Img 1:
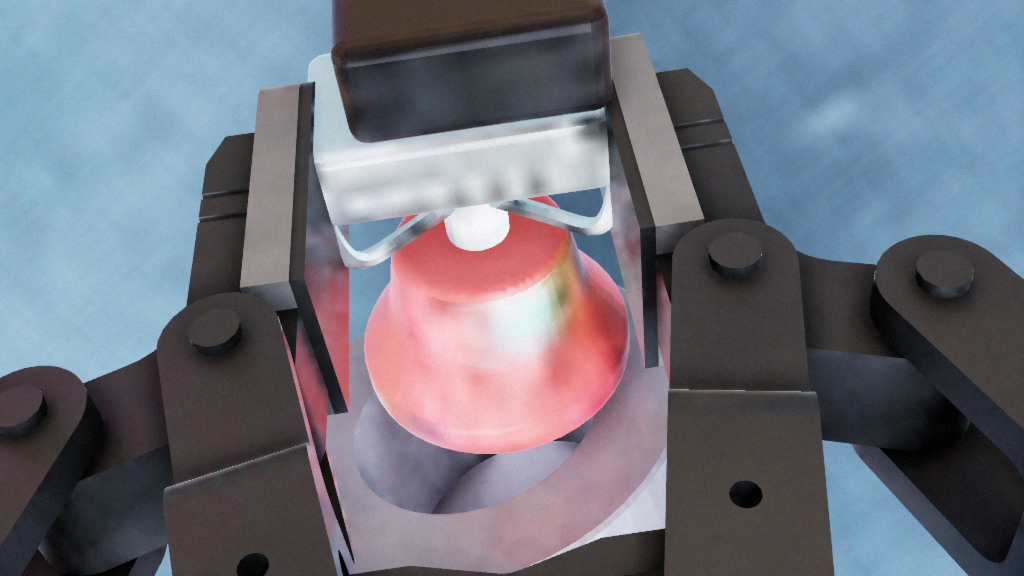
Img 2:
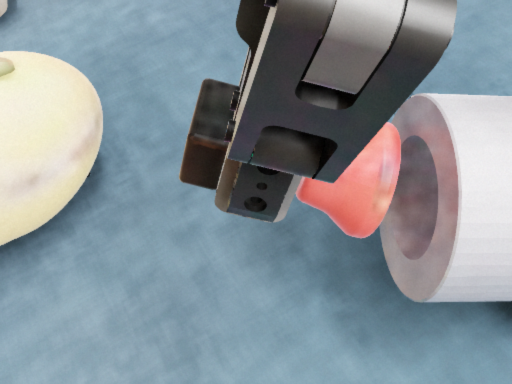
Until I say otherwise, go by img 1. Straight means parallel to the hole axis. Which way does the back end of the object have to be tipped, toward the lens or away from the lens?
Away from the lens

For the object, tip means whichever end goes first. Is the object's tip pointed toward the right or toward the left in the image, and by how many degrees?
Toward the left, 8°

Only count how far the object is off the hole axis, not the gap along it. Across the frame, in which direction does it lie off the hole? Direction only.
right
